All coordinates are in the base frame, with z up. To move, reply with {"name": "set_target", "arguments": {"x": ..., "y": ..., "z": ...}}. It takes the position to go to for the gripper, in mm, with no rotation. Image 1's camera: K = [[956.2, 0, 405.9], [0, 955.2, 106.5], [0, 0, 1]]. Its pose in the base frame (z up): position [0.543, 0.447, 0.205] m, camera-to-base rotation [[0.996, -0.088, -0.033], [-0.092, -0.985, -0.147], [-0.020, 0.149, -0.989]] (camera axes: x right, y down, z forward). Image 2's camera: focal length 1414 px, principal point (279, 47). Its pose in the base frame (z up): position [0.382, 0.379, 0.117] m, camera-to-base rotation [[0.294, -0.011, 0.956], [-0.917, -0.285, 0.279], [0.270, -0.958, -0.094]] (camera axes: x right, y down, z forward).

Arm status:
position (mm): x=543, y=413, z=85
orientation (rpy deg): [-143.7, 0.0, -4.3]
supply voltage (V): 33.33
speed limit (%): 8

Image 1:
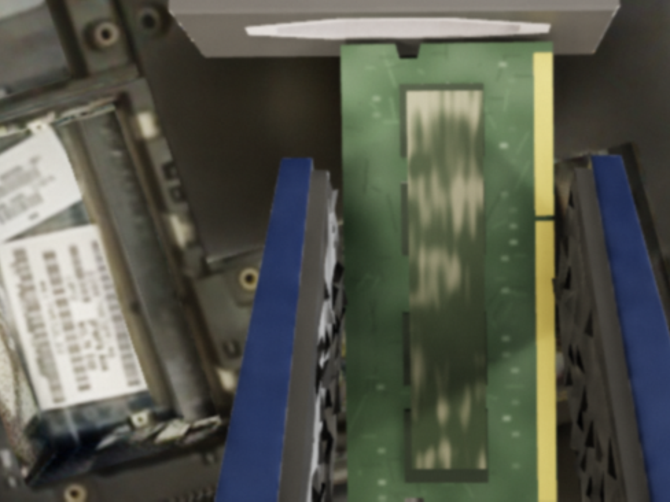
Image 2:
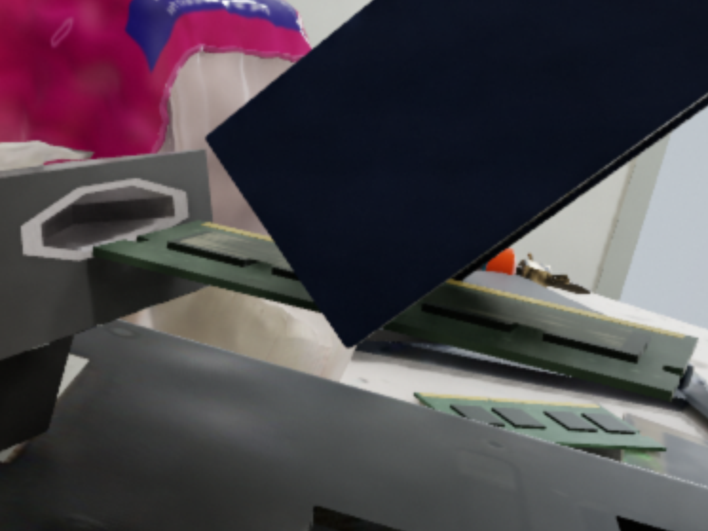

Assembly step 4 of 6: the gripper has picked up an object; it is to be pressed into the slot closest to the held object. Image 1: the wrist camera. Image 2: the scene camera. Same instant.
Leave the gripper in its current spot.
{"name": "set_target", "arguments": {"x": 543, "y": 413, "z": 85}}

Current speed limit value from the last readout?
8%

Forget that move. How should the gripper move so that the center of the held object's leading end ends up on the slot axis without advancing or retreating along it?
{"name": "set_target", "arguments": {"x": 537, "y": 415, "z": 88}}
